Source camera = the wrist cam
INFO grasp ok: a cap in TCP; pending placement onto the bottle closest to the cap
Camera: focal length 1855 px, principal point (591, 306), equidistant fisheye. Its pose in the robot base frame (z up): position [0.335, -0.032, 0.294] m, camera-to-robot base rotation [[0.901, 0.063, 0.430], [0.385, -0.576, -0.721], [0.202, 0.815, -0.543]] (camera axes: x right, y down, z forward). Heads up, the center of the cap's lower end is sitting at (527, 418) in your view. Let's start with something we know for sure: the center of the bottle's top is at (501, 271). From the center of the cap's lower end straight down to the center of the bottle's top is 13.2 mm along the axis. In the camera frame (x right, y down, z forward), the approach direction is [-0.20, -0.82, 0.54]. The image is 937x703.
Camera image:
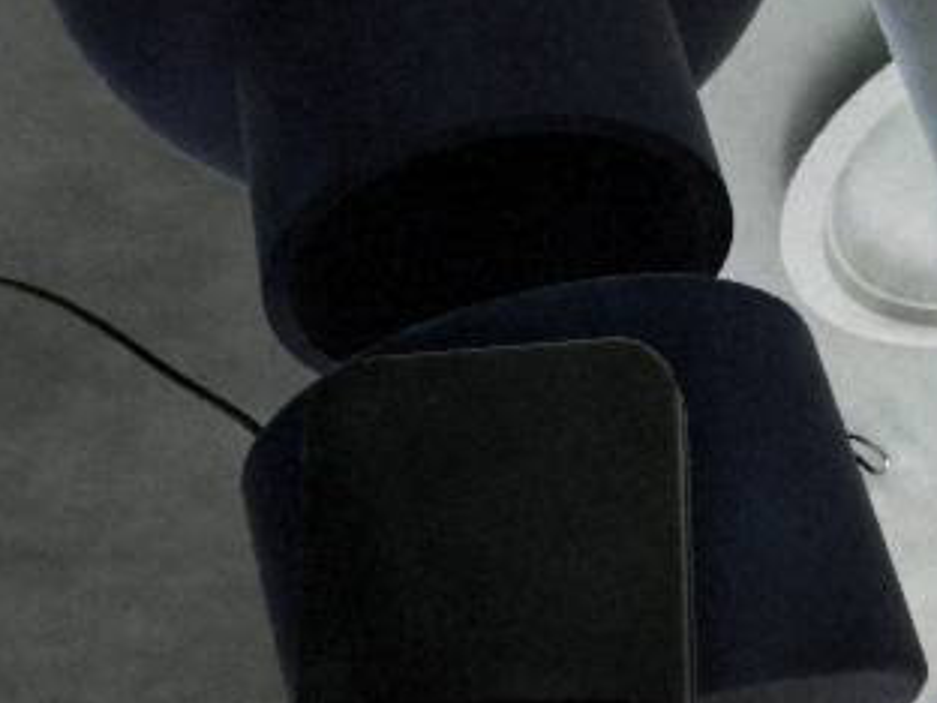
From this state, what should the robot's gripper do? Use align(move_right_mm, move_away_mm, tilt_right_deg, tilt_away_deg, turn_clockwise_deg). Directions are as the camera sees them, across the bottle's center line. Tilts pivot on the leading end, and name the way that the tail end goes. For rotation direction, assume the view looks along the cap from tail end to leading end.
align(0.4, 0.4, -3, -8, 0)
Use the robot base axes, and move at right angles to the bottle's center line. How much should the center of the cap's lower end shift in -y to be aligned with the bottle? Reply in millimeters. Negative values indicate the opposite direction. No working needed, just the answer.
0.1
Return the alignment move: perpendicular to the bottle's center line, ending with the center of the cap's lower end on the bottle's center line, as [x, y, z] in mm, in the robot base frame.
[0.5, -0.1, 0.0]
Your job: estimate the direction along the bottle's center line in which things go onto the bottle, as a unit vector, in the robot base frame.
[0.00, 0.00, -1.00]
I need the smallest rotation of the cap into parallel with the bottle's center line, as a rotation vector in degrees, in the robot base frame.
[-5, -6, 0]
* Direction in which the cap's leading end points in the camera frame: [-0.27, -0.87, 0.42]
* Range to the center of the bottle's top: 14.1 cm
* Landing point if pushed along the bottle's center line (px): (495, 269)
